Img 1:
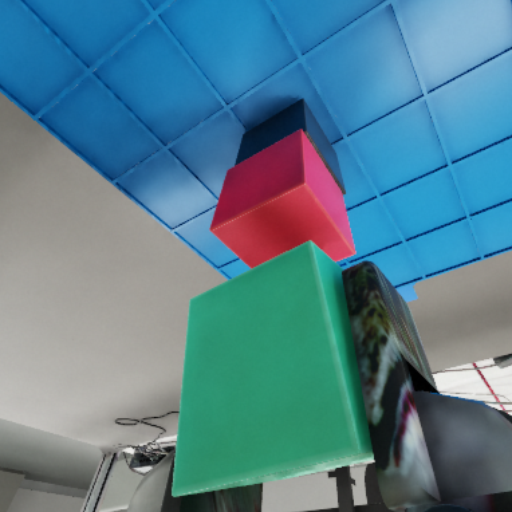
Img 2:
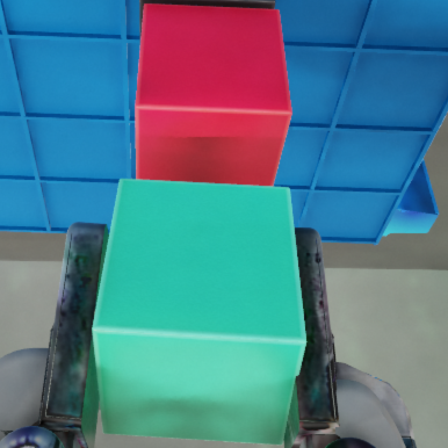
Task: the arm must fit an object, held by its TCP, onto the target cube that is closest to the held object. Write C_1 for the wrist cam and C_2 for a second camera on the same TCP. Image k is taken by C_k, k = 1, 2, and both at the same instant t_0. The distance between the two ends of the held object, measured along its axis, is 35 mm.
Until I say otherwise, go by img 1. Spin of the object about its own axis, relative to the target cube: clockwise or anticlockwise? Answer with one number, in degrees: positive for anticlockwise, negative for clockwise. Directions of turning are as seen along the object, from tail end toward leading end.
2
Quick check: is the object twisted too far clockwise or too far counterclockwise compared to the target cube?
counterclockwise
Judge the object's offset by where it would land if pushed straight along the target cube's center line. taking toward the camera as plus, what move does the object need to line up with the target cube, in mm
-2.2 mm
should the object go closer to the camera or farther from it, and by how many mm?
farther from the camera, 2.2 mm
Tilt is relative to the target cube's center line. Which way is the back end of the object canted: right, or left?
It's canted right.
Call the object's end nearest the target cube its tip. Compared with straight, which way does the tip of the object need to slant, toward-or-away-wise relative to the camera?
Away from the camera
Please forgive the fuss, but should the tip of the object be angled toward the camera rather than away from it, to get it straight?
No
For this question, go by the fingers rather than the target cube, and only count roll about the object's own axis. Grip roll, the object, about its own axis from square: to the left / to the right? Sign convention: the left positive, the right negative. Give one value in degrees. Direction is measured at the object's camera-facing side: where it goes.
-1
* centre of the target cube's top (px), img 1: (285, 242)
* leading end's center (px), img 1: (286, 295)
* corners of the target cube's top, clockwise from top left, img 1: (207, 230), (305, 181), (357, 254), (270, 288)
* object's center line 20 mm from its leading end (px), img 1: (298, 379)
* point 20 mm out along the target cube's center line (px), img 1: (284, 296)
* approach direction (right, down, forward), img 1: [-0.01, -0.61, 0.79]
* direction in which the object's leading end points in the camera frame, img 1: [-0.15, -0.71, 0.69]
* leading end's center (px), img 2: (201, 238)
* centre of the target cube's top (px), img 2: (208, 156)
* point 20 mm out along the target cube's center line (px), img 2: (209, 231)
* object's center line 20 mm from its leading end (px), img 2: (198, 318)
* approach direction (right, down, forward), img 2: [0.02, -0.73, 0.68]
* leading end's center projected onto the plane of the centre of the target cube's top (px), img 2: (201, 160)
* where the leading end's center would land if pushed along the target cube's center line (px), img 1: (287, 238)
